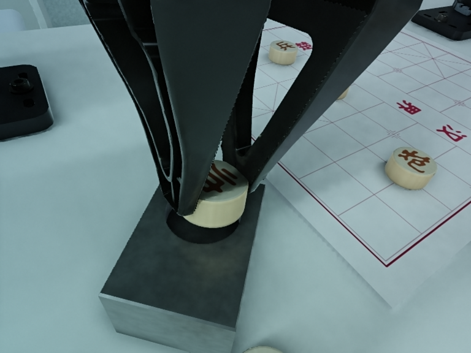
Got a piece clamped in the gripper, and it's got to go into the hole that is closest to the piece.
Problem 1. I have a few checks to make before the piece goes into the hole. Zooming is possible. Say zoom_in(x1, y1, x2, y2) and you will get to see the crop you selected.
zoom_in(140, 140, 290, 290)
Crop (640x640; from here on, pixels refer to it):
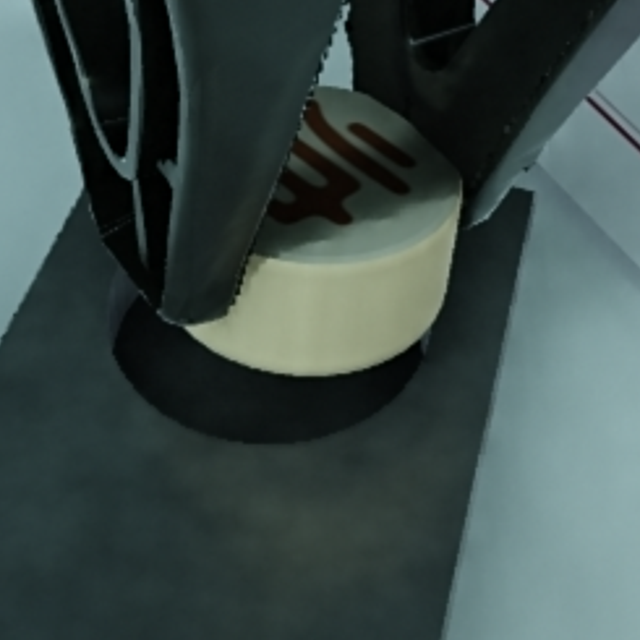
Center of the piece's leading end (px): (303, 278)
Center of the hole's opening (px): (271, 305)
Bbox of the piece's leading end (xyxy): [160, 191, 443, 380]
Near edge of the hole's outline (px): (264, 444)
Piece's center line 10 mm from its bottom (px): (311, 188)
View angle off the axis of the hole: 38°
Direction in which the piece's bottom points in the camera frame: [-0.11, 0.80, 0.59]
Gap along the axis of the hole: 5.1 mm
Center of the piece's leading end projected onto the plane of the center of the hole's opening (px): (301, 314)
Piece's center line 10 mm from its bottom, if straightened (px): (307, 201)
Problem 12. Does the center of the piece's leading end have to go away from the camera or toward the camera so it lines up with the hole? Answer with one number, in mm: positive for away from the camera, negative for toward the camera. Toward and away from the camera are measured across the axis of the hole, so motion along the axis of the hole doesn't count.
0.9
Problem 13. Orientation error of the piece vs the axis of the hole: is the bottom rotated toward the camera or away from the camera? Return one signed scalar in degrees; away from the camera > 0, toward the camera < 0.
-9
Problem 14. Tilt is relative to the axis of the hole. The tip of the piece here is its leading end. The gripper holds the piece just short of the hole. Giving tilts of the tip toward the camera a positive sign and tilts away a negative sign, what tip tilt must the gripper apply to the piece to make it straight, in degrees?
-9°
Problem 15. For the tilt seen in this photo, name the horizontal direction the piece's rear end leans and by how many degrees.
Right, 2°
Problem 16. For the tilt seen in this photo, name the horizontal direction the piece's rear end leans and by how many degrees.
Right, 2°
